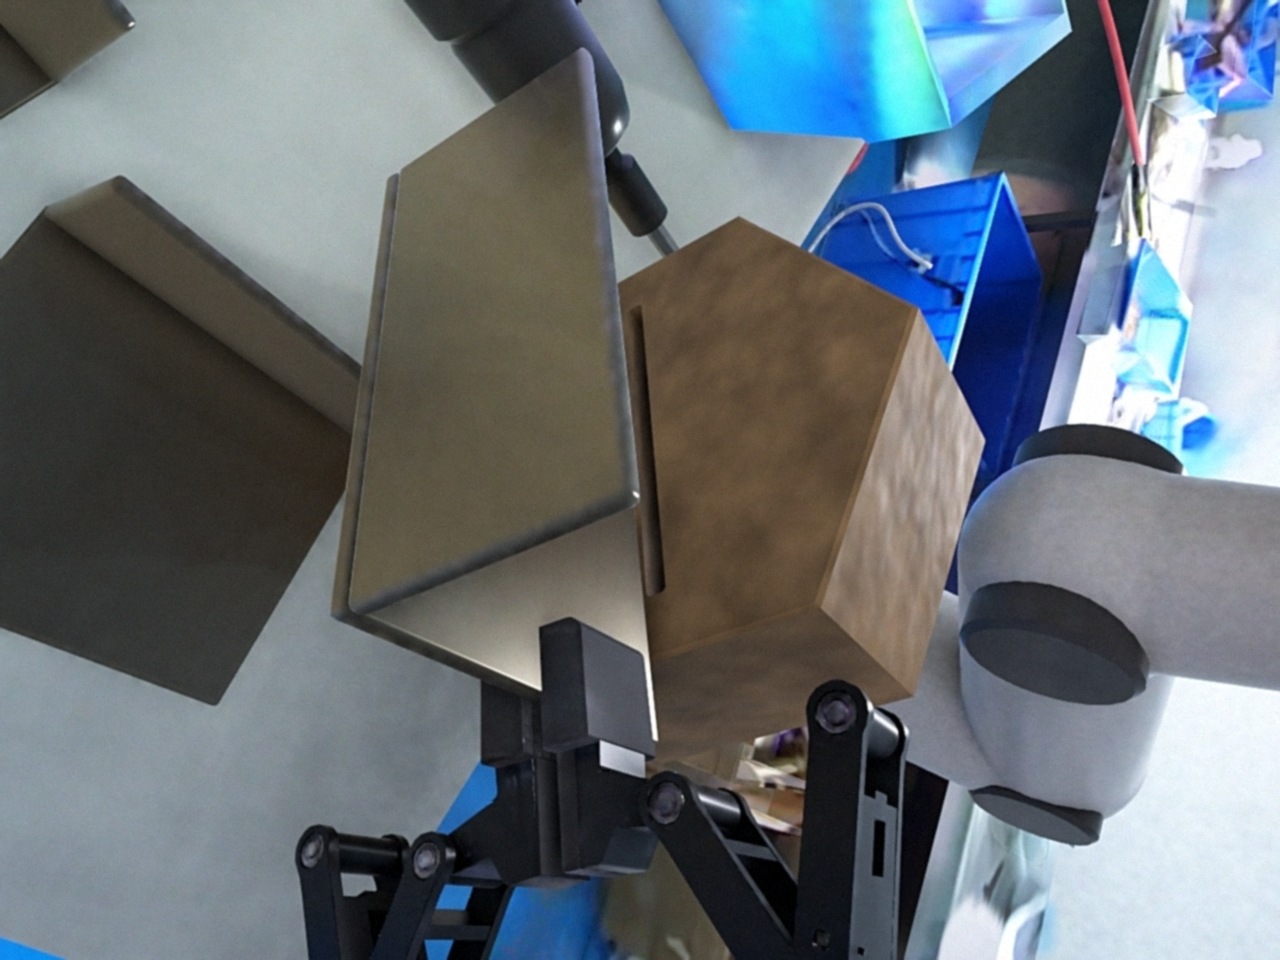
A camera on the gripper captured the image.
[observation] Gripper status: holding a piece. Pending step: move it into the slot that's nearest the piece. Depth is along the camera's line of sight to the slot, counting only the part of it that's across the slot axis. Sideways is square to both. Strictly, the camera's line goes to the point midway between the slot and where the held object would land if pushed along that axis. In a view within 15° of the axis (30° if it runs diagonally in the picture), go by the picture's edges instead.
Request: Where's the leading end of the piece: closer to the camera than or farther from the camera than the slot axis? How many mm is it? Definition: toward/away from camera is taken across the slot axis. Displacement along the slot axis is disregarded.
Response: closer, 23 mm
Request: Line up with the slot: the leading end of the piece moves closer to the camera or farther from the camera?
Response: farther
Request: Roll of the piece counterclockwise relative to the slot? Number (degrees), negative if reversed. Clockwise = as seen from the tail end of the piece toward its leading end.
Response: 0.4
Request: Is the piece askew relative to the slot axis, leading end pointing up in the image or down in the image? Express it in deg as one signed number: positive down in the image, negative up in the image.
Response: -0.4
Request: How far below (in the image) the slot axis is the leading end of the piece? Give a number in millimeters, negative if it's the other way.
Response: 20
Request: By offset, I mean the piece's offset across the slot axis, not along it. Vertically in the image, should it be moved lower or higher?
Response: Higher
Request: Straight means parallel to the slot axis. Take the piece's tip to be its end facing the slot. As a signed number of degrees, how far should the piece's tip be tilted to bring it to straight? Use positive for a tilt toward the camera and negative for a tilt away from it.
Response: +3.3°
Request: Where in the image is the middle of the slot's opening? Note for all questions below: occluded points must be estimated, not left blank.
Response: (643, 432)
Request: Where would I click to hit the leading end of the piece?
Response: (633, 547)
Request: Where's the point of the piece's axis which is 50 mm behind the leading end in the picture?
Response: (465, 422)
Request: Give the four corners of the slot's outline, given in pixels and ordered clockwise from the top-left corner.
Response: (626, 311), (641, 303), (666, 590), (646, 598)
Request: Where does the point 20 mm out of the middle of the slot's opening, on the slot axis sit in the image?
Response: (590, 381)
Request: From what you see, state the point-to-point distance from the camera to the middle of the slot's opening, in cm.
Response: 18.4 cm
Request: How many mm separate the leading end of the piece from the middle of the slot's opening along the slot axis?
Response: 2 mm
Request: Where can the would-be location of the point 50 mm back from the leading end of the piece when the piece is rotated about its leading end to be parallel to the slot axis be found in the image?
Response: (459, 413)
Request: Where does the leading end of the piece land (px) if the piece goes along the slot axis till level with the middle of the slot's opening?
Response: (638, 551)
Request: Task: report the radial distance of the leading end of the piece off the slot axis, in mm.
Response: 30 mm
